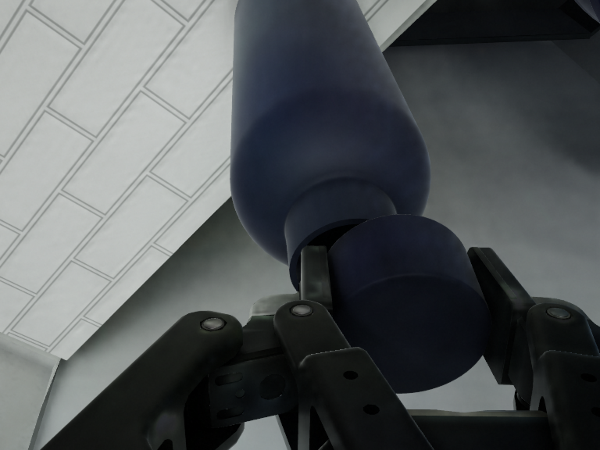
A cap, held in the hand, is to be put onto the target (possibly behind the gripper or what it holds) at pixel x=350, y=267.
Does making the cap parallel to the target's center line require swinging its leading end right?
No

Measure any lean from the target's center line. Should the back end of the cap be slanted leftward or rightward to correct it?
It should be slanted rightward.

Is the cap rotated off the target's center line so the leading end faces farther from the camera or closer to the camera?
Farther

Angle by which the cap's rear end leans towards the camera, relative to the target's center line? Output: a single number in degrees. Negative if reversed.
5

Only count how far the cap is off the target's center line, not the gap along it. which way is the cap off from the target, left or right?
right

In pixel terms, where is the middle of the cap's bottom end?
[393, 274]

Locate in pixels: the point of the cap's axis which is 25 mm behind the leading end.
[407, 336]

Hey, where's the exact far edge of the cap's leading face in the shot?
[405, 326]

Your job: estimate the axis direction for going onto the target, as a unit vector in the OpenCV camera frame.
[-0.08, -0.61, 0.79]

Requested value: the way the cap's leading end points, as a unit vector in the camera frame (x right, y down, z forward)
[0.00, -0.56, 0.83]

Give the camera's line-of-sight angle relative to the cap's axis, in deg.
40°

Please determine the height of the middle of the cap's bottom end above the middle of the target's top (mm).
7 mm

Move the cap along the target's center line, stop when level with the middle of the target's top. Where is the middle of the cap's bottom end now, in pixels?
[389, 258]

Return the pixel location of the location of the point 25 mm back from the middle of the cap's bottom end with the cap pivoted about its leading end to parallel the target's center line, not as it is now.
[414, 340]

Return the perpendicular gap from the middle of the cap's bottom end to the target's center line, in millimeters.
12 mm
